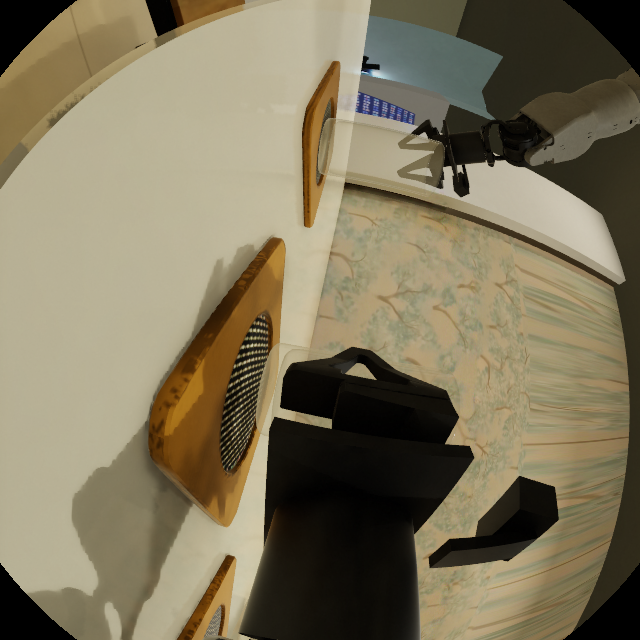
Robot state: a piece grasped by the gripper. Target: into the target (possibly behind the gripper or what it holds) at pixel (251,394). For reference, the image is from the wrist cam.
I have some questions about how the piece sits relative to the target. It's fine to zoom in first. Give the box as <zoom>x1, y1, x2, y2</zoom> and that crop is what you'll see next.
<zoom>140, 260, 440, 560</zoom>
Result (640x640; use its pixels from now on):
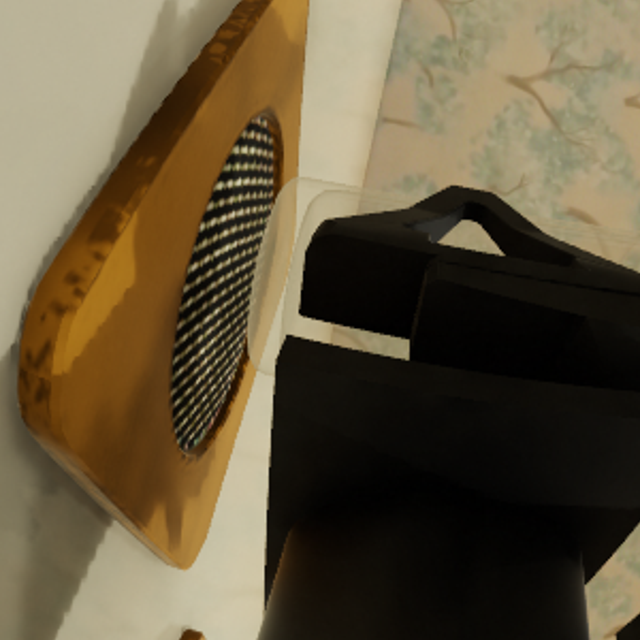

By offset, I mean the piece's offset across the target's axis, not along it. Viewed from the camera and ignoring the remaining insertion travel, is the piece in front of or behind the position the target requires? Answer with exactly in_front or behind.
behind

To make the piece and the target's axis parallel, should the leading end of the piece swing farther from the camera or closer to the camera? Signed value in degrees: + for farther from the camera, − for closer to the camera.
-1

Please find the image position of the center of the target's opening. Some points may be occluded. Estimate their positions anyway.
x=237, y=287

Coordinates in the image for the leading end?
x=272, y=273

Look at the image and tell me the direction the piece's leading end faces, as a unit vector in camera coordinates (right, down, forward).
[-0.98, -0.17, 0.04]

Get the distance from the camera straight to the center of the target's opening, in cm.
16.7 cm

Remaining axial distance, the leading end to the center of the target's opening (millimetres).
5 mm

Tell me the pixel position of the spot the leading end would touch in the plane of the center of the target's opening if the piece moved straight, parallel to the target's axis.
x=255, y=269
